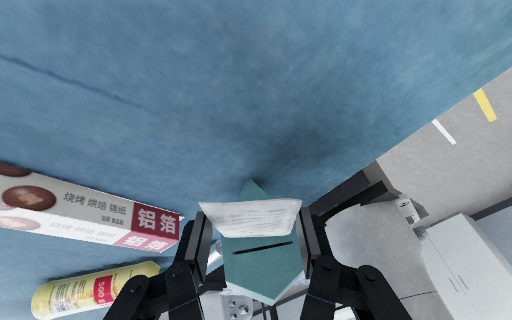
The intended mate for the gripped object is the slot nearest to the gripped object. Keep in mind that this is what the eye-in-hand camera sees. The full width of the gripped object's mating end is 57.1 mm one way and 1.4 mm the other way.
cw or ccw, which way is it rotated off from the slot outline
cw
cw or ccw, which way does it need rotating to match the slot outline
ccw
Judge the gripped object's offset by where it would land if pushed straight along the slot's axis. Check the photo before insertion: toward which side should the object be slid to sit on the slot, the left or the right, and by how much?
The right, 6.5 mm
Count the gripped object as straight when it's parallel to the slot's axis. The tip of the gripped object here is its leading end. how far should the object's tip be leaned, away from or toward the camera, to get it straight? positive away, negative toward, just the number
-12.2°
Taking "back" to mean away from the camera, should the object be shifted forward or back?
back
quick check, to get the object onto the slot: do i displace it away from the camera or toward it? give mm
away from the camera, 7.7 mm
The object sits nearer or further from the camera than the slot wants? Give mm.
Nearer, 7.7 mm.
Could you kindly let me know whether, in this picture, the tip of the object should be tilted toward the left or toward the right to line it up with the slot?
The tip should be tilted toward the left.
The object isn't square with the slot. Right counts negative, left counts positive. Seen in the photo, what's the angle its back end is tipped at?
2.3°
